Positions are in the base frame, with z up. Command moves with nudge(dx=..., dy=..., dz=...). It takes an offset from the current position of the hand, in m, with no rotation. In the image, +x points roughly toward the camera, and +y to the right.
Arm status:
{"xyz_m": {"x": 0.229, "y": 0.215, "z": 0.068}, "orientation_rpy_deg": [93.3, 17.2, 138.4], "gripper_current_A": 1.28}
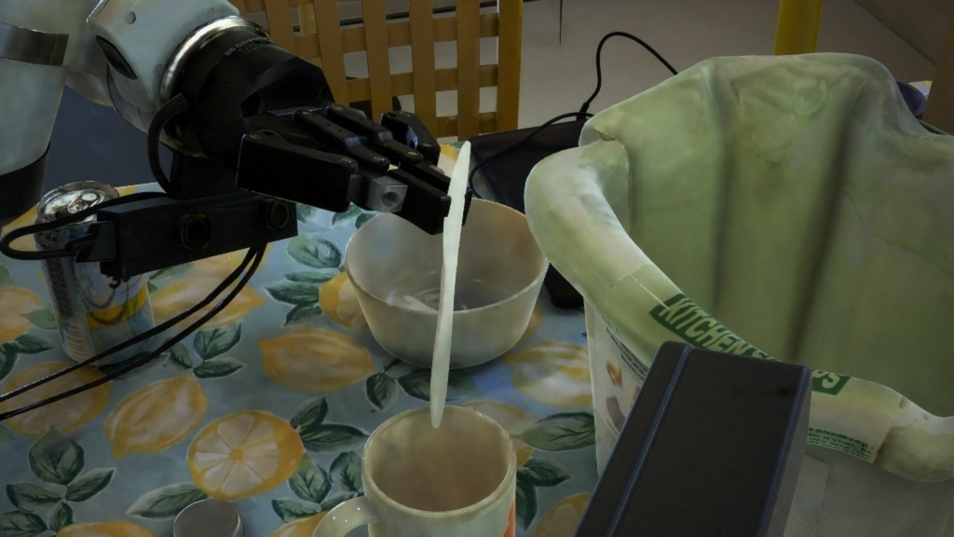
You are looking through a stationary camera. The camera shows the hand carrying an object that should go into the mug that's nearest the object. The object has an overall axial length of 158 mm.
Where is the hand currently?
{"x": 0.229, "y": 0.215, "z": 0.068}
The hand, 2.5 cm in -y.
nudge(dx=0.000, dy=-0.025, dz=0.000)
